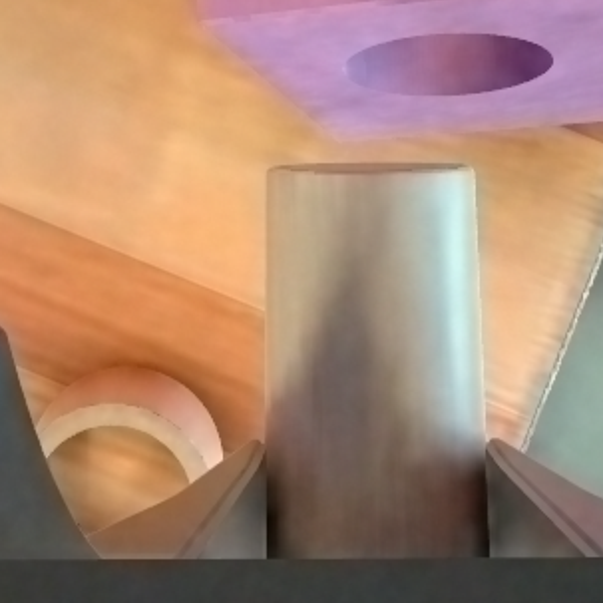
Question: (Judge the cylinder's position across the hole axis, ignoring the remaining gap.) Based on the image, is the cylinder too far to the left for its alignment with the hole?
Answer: Yes
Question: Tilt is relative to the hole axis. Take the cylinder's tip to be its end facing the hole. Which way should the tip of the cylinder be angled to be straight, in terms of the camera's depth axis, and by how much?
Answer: Away from the camera, 14°
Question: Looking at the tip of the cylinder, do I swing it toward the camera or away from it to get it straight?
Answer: Away
